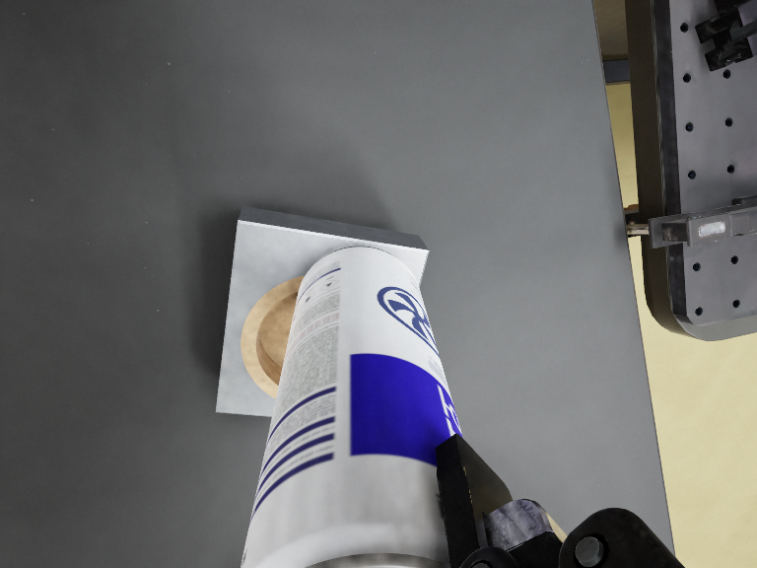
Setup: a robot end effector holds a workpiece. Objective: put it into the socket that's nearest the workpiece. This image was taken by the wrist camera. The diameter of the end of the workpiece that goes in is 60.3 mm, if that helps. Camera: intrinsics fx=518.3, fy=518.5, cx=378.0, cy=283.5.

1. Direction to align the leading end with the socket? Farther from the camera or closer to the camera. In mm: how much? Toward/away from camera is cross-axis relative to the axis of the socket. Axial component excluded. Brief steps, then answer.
Leading end at (359, 299), socket at (319, 345)
Gap along the axis ≈ 3.1 mm
Pushed straight in, it lands at (358, 297)
Its miss has a component of 41.0 px closer to the camera
Scale that way ≈ 1.74 px/mm
Offset = 41.0 / 1.74 = 23.6 mm
=> 23.6 mm farther

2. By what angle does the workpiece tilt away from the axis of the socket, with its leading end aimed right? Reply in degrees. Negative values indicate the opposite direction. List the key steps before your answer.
Leading end at (359, 299)
50 mm back along its center line: (361, 353)
If it were straight, that would be at (372, 351)
The difference has a component of 11.4 px left
At about 2.44 px/mm, that's 11.4 / 2.44 = 4.7 mm
Its back end leans asin(4.7 / 50) = 5° that way, so its leading end points right
=> 5
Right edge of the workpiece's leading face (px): (417, 293)
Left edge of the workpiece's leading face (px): (301, 306)
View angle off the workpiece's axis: 26°
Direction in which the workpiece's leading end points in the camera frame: [-0.05, -0.41, 0.91]
